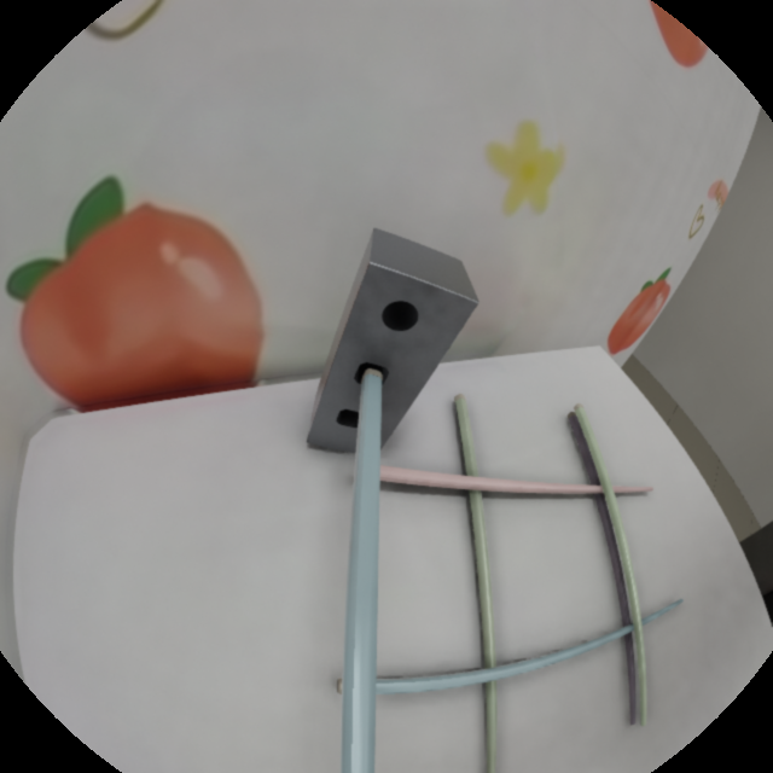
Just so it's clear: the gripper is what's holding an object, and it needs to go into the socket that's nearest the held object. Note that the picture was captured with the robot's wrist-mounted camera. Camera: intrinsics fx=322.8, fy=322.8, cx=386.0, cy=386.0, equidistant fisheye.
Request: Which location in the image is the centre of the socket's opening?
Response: (371, 375)

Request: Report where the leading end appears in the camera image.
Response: (372, 375)

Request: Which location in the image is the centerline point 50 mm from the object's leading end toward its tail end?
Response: (366, 481)

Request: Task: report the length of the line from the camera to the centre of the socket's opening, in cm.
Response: 13.1 cm

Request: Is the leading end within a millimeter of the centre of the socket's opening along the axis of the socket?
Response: no

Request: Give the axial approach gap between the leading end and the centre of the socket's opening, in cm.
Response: 0.48 cm

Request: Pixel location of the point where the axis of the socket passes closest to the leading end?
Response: (370, 384)

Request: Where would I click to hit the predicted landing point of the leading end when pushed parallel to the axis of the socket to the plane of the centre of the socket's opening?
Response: (372, 367)

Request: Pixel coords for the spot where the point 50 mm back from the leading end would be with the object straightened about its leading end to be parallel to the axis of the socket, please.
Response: (365, 496)

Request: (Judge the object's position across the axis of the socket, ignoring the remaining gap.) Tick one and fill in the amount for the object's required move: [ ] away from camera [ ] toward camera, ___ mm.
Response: Away from camera, 4.8 mm

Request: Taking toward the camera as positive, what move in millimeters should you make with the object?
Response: -4.8 mm

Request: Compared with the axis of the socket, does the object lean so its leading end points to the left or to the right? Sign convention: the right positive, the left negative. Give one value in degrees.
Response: 0

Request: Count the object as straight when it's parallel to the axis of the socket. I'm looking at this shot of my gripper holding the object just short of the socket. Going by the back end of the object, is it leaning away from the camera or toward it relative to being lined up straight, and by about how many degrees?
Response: Toward the camera, 10°

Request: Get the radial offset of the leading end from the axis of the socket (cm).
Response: 0.48 cm
